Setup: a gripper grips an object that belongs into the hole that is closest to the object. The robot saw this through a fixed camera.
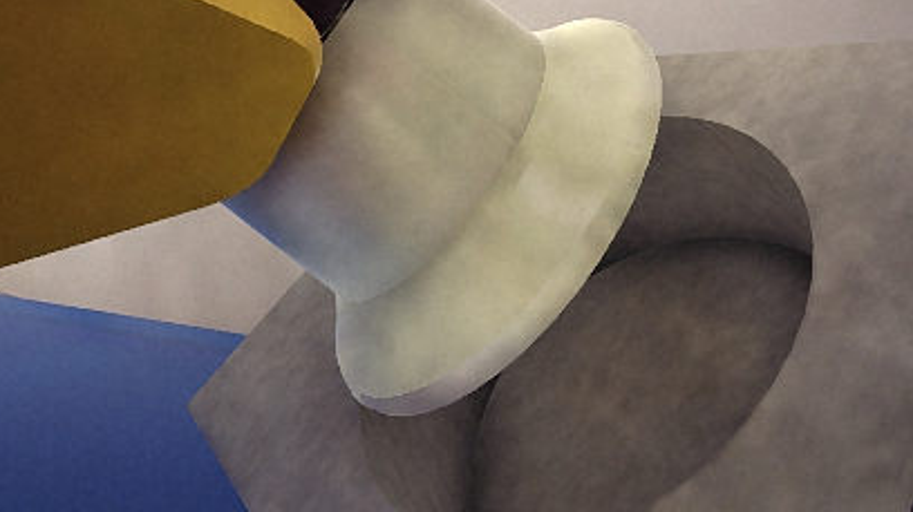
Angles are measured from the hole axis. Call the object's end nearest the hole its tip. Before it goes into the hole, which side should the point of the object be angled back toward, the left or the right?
It should be angled back toward the left.

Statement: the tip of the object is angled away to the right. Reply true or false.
true

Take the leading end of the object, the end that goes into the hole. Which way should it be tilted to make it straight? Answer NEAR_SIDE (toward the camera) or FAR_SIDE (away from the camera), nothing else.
FAR_SIDE

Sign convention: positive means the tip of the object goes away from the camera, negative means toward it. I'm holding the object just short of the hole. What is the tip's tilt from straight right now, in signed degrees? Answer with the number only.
-4

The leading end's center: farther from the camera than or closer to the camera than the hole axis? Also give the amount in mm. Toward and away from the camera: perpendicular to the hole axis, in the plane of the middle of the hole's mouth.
farther, 9.8 mm

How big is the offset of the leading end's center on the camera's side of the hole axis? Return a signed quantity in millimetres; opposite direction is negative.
-9.8
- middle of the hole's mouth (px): [553, 288]
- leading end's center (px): [489, 202]
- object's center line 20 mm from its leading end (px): [350, 94]
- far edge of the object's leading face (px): [443, 143]
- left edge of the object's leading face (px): [352, 373]
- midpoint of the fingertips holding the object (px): [330, 39]
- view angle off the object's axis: 66 degrees
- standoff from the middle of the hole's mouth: 6.4 mm
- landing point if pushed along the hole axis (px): [522, 241]
